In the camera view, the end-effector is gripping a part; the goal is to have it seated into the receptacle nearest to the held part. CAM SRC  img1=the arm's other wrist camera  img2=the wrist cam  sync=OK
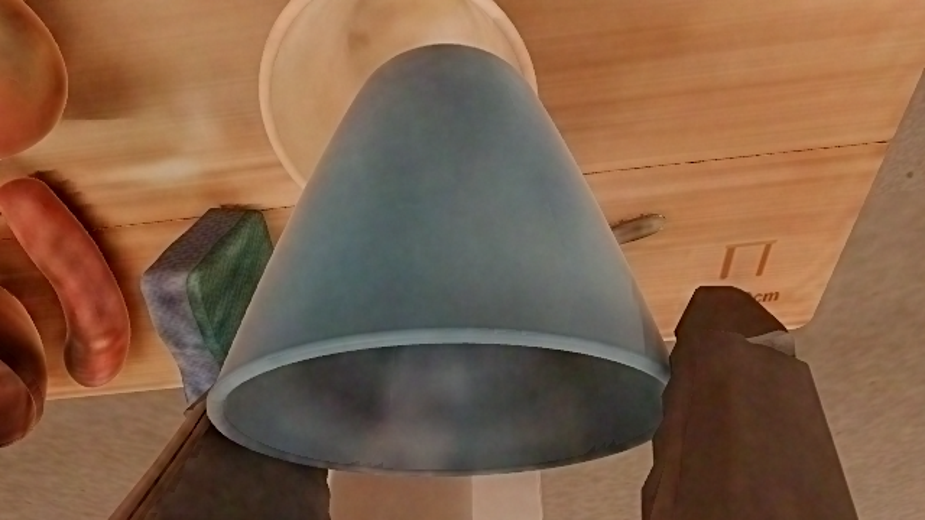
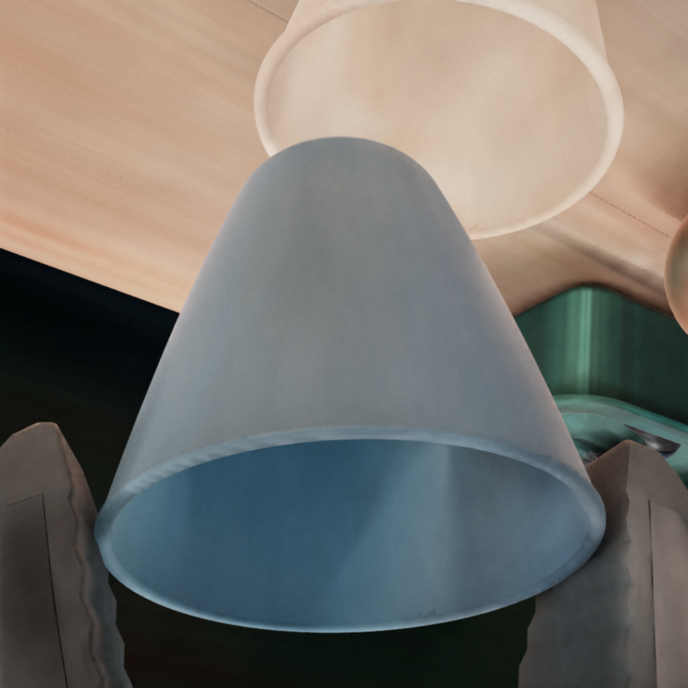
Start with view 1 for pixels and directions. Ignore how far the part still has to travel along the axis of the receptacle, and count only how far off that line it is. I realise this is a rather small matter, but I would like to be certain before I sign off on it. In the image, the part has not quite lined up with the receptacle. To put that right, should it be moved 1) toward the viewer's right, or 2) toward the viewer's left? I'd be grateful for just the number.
2
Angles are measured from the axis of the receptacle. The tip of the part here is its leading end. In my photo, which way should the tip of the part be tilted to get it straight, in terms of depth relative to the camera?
Away from the camera
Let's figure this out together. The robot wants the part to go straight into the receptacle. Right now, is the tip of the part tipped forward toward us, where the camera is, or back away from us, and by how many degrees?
Forward toward us, 18 degrees.
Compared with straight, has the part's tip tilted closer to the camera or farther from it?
Closer to the camera.
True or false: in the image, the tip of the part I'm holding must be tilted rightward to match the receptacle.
True
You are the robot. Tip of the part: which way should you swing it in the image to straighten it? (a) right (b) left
a
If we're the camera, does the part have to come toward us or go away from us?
away from us
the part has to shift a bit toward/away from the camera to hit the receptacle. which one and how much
away, 12.2 mm
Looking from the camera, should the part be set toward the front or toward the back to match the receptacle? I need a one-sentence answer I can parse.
It should be set toward the back.
